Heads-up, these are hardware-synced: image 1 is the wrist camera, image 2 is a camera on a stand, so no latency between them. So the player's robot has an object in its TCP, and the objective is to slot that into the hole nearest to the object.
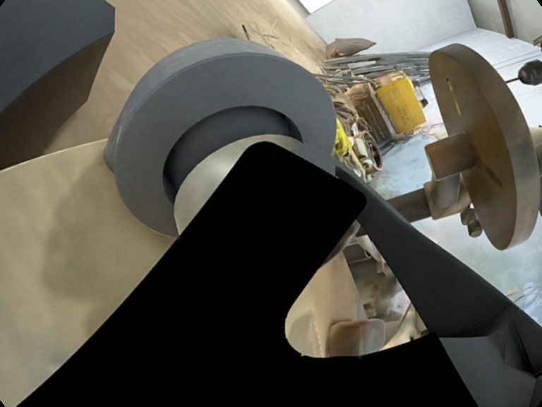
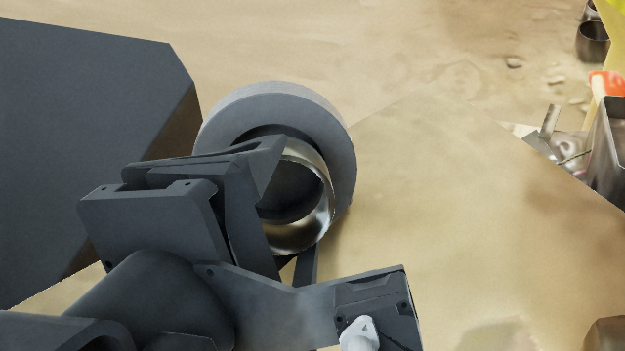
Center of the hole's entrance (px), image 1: [237, 173]
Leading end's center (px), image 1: [249, 198]
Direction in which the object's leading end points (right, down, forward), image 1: [-0.43, -0.73, 0.53]
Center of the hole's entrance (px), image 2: [274, 173]
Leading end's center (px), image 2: [278, 183]
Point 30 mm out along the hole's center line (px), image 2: [274, 196]
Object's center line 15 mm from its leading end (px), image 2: [279, 195]
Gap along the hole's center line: 1.17 cm
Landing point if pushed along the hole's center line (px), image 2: [278, 175]
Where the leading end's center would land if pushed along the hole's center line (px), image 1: [239, 177]
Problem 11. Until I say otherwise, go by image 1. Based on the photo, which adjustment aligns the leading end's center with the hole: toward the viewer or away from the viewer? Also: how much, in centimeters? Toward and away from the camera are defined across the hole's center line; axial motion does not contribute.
Toward, 0.25 cm
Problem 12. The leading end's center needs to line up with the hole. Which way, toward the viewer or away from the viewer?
Toward
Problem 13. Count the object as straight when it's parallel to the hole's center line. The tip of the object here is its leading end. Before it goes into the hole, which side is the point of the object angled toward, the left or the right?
It's angled toward the left.
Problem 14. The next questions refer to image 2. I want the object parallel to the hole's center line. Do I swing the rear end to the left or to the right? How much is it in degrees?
Left, 1°
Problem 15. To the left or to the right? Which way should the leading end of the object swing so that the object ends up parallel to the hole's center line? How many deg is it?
Right, 1°
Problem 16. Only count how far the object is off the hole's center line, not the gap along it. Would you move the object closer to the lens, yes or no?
Yes
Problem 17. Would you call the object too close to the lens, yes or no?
No
